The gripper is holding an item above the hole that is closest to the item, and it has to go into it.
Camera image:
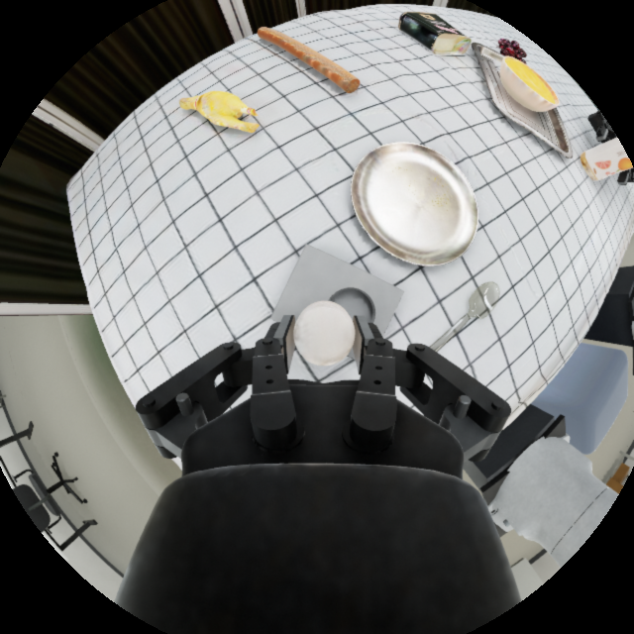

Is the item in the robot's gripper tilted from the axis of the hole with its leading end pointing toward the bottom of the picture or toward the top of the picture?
up

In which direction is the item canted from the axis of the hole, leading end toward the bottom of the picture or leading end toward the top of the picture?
up

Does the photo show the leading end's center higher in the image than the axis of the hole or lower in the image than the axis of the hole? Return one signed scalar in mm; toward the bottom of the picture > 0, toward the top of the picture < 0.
9.2

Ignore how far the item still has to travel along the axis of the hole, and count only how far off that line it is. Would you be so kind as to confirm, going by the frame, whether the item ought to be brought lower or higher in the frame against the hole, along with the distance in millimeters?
Higher, 9.2 mm

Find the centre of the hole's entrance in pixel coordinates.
(350, 314)

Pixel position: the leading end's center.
(324, 329)

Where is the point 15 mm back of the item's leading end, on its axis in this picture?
(324, 335)

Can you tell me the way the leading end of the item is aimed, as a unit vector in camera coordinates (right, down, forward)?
[0.03, -0.17, 0.98]

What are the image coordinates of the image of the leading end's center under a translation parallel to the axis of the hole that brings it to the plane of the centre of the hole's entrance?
(325, 325)

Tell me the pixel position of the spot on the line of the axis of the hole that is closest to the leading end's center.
(354, 315)

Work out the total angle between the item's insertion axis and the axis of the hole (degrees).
7
